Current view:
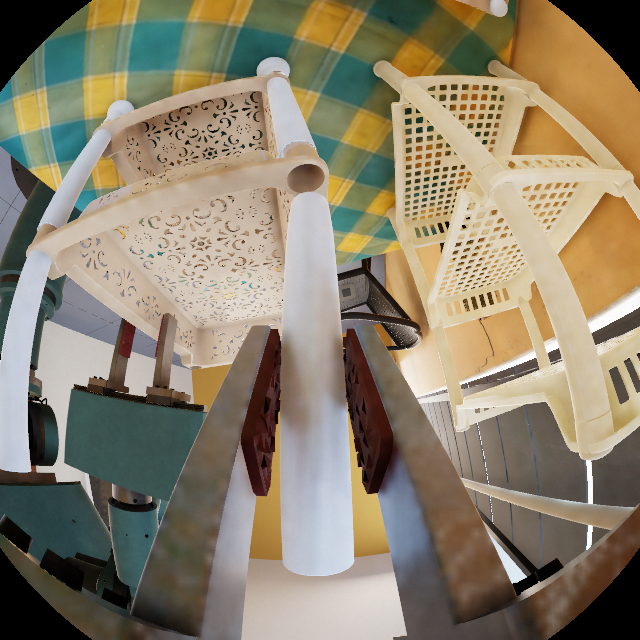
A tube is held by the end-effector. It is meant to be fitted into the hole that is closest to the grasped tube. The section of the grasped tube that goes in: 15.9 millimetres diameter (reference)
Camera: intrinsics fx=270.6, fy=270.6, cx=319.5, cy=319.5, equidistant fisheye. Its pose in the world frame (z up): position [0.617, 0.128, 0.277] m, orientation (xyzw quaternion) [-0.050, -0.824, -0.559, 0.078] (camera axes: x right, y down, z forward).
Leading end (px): x=309, y=205
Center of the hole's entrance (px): x=305, y=179
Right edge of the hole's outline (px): x=324, y=174
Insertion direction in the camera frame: [-0.19, -0.91, 0.36]
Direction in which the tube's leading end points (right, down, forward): [-0.03, -0.89, 0.45]
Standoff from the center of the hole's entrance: 1.3 cm
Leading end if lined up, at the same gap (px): x=310, y=198
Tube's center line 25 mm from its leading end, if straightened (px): x=321, y=253
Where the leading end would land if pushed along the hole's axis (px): x=304, y=185

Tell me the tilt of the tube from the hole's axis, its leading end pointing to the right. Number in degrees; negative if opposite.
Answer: 8

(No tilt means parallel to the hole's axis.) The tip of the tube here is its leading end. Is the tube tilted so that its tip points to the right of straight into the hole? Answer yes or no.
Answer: yes

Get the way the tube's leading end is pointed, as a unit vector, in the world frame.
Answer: [-0.15, 0.08, -0.98]

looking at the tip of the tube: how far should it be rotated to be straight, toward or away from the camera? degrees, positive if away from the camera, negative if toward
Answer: -6°

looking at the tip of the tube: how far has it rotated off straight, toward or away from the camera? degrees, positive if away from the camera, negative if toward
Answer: +6°

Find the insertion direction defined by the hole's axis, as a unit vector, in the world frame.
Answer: [0.00, 0.00, -1.00]

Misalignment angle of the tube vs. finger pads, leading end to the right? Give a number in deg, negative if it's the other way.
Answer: 0

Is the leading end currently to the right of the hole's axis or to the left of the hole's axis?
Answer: Left

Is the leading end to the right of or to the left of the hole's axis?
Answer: Left

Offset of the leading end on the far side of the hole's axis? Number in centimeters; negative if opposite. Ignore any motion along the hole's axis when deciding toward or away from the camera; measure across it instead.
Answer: 0.4

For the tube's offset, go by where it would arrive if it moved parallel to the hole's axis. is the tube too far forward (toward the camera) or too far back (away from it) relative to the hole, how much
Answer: too far back, 4 mm

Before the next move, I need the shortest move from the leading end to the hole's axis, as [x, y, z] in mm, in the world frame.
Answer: [-0.6, -3.9, 0.0]

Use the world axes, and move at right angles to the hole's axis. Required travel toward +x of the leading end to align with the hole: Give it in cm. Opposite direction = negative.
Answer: -0.1
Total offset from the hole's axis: 0.4 cm
